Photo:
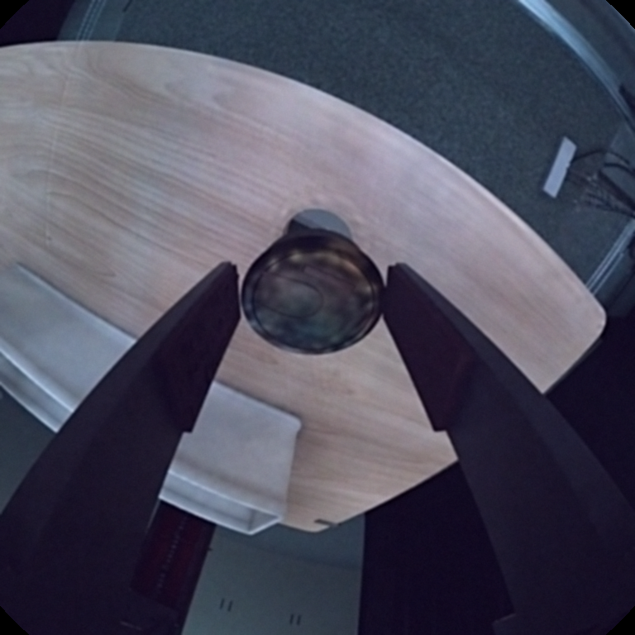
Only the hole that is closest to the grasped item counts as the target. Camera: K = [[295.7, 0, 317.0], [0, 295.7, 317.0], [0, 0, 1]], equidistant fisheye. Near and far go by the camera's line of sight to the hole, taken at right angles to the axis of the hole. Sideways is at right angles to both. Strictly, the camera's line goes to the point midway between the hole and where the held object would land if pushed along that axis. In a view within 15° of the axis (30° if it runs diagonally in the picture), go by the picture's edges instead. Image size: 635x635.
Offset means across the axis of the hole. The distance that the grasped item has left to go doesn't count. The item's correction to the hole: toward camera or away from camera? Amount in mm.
Away from camera, 13.9 mm.
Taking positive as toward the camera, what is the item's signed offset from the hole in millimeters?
+13.9 mm
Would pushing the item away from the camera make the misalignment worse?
No
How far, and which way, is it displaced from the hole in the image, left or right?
5.0 mm right
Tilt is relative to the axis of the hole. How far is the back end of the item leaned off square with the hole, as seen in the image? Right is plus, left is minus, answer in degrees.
11°
